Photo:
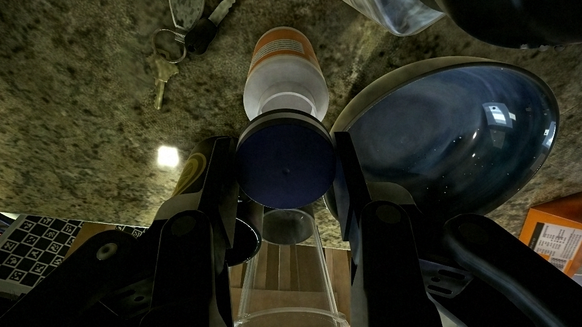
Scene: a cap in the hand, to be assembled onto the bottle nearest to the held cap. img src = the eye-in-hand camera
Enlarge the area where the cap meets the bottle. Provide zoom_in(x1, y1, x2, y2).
zoom_in(220, 60, 390, 230)
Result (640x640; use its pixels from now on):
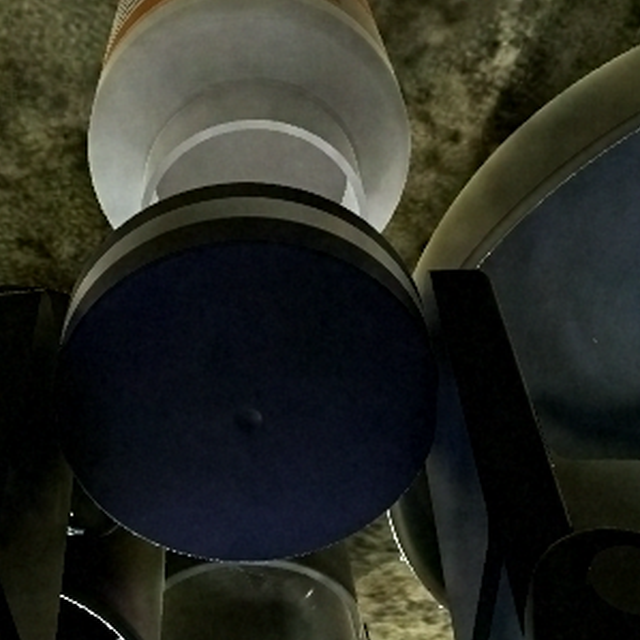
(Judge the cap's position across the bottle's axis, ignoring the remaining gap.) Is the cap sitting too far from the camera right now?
No
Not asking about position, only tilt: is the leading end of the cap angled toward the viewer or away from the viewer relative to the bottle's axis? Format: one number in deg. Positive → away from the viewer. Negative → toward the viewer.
6.3
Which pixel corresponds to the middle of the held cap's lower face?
x=246, y=352
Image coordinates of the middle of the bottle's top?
x=254, y=228
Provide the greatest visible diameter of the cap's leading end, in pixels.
361 px
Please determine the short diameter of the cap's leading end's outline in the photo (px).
311 px
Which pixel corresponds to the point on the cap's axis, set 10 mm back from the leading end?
x=247, y=401
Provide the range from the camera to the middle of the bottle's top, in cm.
13.4 cm
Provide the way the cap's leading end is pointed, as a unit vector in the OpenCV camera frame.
[-0.04, -0.54, 0.84]
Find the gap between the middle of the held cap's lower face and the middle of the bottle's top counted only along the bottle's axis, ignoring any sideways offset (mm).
31.0 mm
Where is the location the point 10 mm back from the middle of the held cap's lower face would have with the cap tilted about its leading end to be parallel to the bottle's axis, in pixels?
x=248, y=410
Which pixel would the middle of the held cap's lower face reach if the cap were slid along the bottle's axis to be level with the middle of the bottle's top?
x=240, y=216
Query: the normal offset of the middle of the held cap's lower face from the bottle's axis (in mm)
2.7 mm
